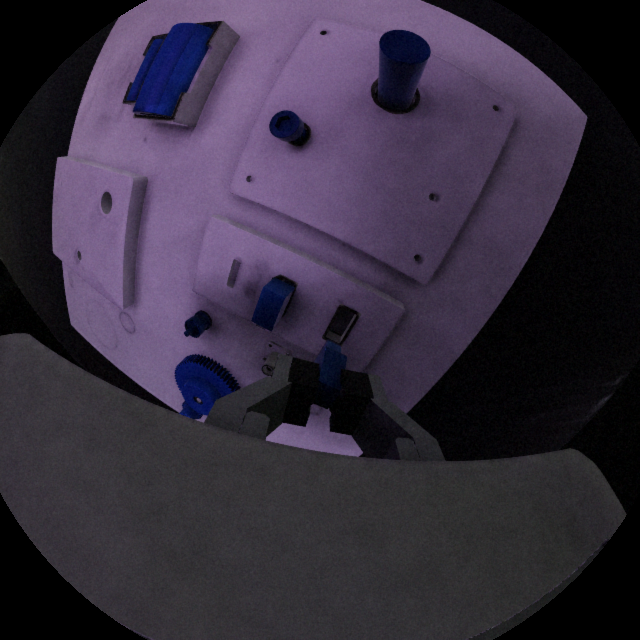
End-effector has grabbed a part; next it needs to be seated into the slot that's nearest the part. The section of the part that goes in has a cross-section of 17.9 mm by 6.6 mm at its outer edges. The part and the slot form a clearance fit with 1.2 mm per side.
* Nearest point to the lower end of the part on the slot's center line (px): (332, 359)
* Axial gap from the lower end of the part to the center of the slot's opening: 0.030 m
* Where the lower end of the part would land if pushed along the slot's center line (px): (334, 325)
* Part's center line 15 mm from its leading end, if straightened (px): (317, 379)
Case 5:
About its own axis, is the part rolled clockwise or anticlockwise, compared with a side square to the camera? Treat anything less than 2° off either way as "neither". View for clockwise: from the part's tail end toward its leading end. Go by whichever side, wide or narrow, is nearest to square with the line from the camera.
Clockwise
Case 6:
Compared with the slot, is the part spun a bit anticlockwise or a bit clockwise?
clockwise
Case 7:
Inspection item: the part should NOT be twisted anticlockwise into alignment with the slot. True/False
False
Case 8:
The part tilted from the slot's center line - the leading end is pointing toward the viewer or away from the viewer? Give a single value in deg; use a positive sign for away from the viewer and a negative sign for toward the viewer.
6
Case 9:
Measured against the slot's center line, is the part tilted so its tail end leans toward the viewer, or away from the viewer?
Toward
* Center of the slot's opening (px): (340, 326)
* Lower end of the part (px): (324, 357)
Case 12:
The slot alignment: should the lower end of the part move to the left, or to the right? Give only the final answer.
Right
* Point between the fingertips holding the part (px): (324, 378)
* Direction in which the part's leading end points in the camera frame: [0.02, -0.38, 0.92]
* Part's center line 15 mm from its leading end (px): (323, 377)
